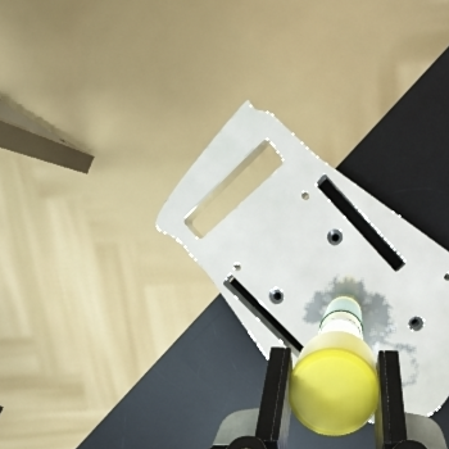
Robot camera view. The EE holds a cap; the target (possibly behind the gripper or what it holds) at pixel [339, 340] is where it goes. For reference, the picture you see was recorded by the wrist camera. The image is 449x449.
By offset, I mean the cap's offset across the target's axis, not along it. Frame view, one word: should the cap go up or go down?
down

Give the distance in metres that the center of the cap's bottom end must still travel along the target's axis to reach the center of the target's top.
Hard to tell from nearly end-on: roughly 0.0700 to 0.0940 m. A side view would help.
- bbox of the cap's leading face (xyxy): [297, 330, 375, 404]
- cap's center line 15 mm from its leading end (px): [335, 380]
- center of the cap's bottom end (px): [336, 368]
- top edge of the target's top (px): [339, 319]
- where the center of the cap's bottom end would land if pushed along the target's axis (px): [341, 332]
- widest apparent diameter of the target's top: 41 px
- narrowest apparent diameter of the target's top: 40 px
